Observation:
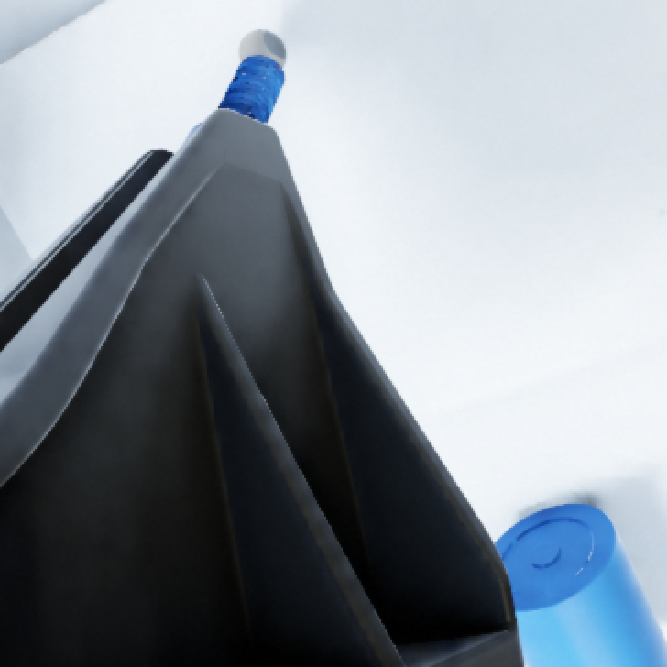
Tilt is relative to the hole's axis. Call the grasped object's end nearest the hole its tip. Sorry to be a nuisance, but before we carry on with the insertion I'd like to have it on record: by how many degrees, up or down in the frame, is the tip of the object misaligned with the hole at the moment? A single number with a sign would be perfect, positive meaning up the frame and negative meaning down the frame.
+20°
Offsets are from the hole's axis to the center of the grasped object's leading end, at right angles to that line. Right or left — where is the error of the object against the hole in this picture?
Right
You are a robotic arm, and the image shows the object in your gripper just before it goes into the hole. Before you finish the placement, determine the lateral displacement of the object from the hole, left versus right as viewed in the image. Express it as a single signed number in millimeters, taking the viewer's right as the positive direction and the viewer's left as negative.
+3 mm
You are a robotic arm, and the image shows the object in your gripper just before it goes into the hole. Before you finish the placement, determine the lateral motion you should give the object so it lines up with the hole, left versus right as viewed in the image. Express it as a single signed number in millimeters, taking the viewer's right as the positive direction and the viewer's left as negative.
-3 mm
